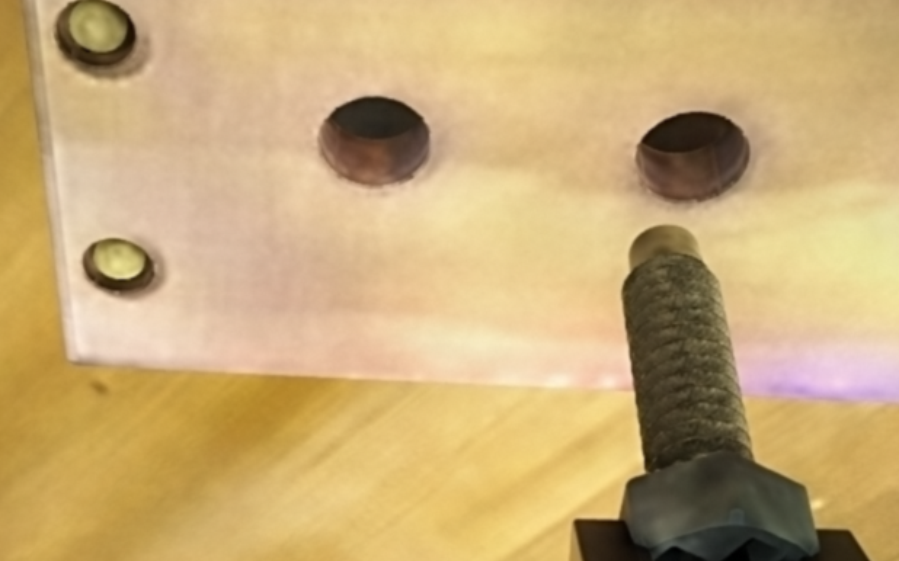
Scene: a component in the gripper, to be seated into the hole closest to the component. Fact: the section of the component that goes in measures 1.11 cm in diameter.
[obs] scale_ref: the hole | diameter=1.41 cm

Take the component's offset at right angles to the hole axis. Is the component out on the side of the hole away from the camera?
No

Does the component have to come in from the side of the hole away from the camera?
No

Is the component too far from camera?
No

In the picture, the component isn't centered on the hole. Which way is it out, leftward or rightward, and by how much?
Leftward, 5.1 mm

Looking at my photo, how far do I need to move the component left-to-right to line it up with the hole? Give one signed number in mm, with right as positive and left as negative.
+5.1 mm
